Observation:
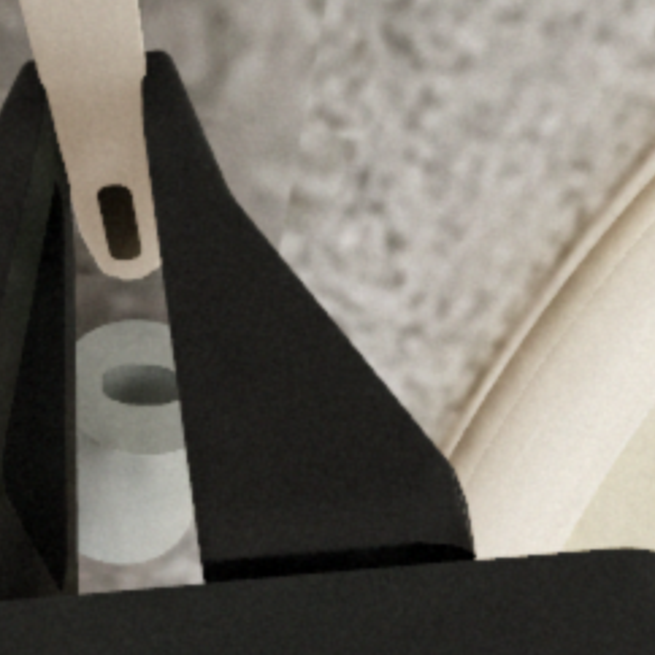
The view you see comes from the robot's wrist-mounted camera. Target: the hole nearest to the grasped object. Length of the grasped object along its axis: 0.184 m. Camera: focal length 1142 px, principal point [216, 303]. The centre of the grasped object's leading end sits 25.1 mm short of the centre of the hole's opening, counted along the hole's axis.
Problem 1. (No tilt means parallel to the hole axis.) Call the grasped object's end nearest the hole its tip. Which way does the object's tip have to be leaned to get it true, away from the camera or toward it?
Toward
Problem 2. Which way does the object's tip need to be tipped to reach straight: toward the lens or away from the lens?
Toward the lens, by 11°.
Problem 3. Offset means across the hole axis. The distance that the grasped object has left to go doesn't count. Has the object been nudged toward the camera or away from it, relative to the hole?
Away from it
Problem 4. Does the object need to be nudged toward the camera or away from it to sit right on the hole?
Toward it
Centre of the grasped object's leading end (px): [132, 270]
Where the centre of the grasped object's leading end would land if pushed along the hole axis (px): [115, 370]
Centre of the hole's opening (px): [142, 384]
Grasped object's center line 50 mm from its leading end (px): [86, 32]
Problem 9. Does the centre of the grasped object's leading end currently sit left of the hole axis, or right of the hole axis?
Left
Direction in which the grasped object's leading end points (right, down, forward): [0.04, 0.51, 0.86]
